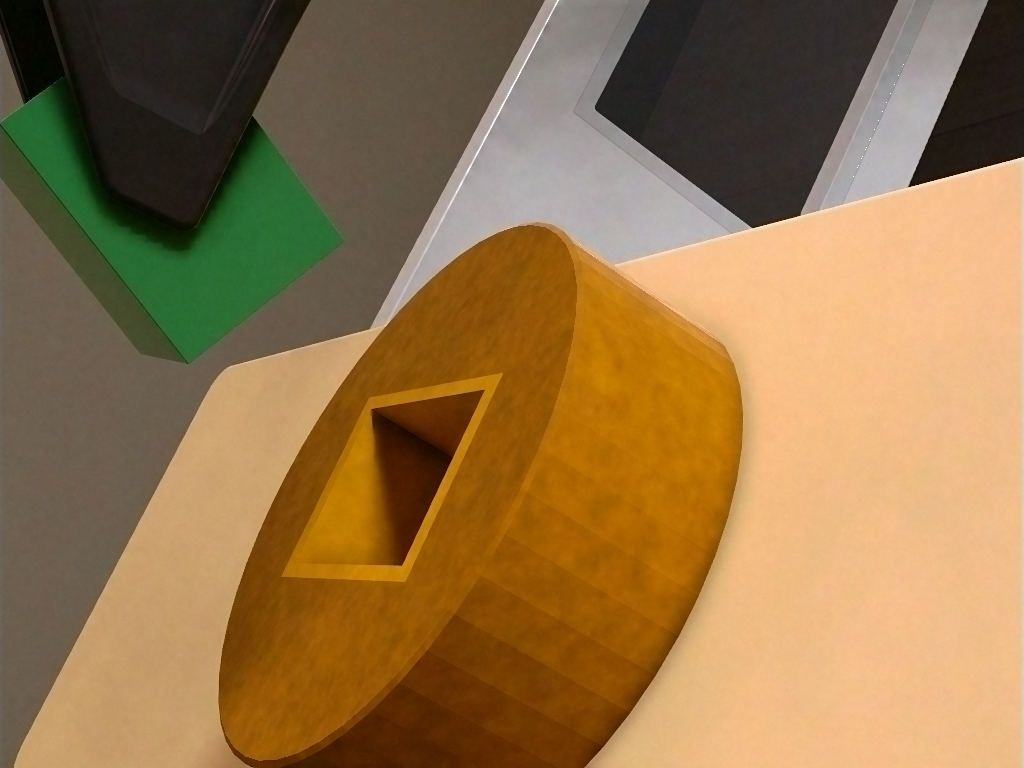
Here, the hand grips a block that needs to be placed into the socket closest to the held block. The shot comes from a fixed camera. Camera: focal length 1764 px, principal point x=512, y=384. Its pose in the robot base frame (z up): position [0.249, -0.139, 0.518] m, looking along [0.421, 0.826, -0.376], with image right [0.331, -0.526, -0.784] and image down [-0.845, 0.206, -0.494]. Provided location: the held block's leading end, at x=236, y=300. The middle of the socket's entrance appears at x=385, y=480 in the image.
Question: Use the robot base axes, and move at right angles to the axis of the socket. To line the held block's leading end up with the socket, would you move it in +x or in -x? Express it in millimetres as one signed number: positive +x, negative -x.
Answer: -8.8

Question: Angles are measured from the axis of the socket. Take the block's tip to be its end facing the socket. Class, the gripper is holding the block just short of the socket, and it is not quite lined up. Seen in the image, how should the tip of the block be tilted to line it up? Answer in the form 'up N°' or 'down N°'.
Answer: up 21.3°

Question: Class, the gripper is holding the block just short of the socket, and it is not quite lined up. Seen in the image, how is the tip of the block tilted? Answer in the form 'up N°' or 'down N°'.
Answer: down 21.3°

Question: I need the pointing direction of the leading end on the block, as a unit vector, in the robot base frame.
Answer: [-0.36, 0.07, -0.93]

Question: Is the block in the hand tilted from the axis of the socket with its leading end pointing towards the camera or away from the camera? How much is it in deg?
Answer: 4.6 deg towards

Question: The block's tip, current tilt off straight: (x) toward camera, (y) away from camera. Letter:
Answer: x

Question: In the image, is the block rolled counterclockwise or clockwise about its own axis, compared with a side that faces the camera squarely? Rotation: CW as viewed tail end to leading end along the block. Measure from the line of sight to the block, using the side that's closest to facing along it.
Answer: Counterclockwise

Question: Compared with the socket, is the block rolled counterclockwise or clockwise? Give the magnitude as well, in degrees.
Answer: 10.7 deg clockwise

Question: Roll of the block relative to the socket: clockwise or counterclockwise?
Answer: Clockwise

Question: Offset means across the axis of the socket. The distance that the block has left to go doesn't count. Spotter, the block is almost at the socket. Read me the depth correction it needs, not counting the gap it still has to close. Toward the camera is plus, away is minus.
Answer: -3.6 mm

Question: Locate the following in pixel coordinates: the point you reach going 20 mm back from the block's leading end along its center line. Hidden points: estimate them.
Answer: x=146, y=183

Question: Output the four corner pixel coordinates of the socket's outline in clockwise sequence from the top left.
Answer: x=371, y=408, x=485, y=389, x=402, y=565, x=295, y=563

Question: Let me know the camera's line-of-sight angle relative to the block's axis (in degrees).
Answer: 82.5

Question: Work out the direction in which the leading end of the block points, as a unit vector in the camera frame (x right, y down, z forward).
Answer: [0.57, 0.78, 0.26]

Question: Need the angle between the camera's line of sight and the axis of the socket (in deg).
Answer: 69.8

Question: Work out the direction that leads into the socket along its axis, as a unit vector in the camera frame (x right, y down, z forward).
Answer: [0.78, 0.49, 0.38]

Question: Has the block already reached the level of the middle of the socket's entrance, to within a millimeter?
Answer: No

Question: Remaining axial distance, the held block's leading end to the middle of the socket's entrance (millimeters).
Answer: 33.7 mm

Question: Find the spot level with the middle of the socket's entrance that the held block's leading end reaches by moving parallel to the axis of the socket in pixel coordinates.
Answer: x=432, y=419
